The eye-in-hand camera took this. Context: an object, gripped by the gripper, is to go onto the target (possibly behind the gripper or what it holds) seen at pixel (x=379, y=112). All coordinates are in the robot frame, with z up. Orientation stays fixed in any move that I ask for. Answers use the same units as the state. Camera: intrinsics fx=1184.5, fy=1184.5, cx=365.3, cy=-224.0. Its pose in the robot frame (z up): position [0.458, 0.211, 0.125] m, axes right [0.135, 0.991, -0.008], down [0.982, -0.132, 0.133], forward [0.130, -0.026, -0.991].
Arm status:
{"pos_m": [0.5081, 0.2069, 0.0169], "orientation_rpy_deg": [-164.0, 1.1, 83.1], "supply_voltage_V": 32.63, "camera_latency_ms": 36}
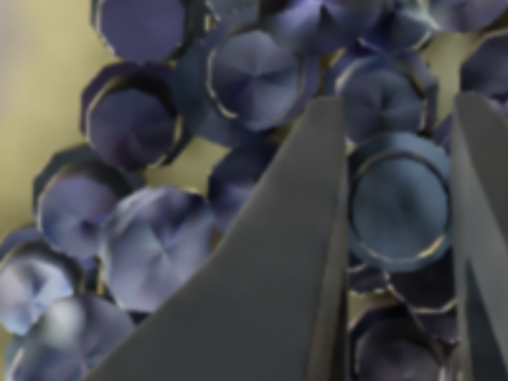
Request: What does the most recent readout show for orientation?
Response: [-164.0, 1.1, 83.1]
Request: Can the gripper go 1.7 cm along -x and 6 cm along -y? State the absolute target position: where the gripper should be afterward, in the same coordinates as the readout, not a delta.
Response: [0.4911, 0.1469, 0.0169]
